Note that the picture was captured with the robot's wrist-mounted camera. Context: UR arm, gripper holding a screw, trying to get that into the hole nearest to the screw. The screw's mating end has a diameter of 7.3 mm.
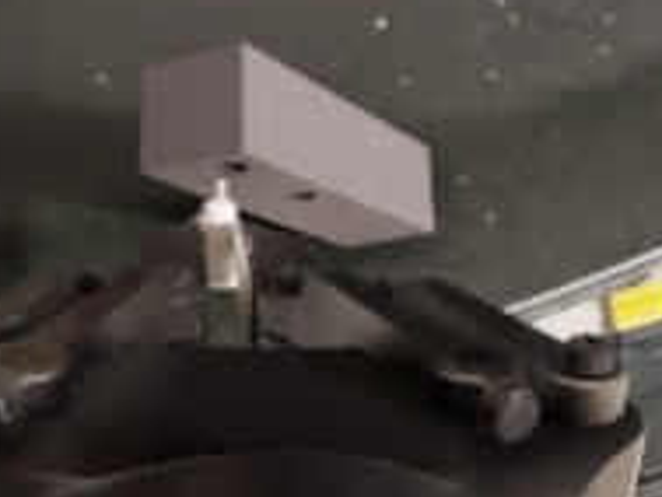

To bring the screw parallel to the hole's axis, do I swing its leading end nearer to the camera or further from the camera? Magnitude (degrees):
9 degrees further

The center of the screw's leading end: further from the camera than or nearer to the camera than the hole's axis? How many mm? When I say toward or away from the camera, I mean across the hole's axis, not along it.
Unclear from this view: probably between 9.0 mm nearer and 2.0 mm further. A closer look or another angle would help.

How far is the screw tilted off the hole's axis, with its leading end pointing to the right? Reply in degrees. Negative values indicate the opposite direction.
0
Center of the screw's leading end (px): [218, 179]
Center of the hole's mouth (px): [228, 167]
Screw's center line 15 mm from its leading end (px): [217, 248]
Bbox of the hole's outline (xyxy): [208, 162, 248, 173]
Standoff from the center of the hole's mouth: 2.7 mm
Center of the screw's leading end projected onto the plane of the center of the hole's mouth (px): [218, 167]
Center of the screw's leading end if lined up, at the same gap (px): [228, 179]
